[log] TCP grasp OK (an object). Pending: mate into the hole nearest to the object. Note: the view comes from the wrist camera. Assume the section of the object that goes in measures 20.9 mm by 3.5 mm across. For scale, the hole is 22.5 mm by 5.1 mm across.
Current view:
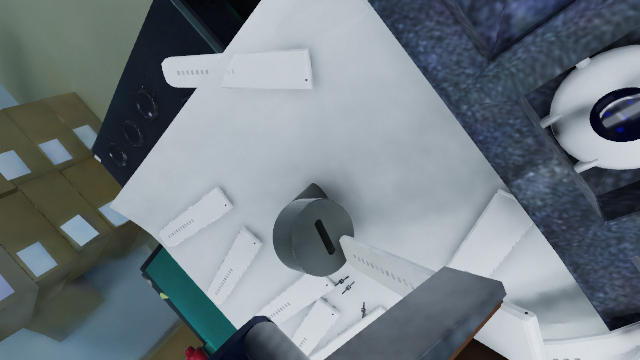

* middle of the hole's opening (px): (325, 237)
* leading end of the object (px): (343, 248)
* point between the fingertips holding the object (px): (482, 321)
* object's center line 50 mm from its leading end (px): (392, 273)
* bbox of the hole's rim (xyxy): [313, 217, 336, 256]
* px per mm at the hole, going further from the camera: 1.4
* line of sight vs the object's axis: 30 degrees
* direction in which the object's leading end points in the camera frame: [-0.38, -0.05, 0.92]
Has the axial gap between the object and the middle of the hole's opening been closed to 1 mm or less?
yes
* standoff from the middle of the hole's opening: 0.8 mm
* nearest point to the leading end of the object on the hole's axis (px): (325, 237)
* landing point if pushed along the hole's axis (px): (342, 248)
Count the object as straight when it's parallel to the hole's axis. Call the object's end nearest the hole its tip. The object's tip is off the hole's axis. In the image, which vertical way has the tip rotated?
Up
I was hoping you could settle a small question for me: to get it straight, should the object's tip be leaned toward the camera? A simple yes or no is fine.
Yes
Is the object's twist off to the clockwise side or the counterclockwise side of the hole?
clockwise
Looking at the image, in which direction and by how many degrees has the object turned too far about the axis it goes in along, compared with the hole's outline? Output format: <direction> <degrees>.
clockwise 5
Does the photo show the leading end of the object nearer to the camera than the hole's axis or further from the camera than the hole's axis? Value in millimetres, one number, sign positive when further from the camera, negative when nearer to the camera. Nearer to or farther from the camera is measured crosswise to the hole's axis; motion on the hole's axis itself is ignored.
+13.9
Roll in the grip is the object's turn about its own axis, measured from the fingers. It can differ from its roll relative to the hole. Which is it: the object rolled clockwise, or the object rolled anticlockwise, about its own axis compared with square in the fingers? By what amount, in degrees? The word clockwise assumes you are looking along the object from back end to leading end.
clockwise, 5 degrees
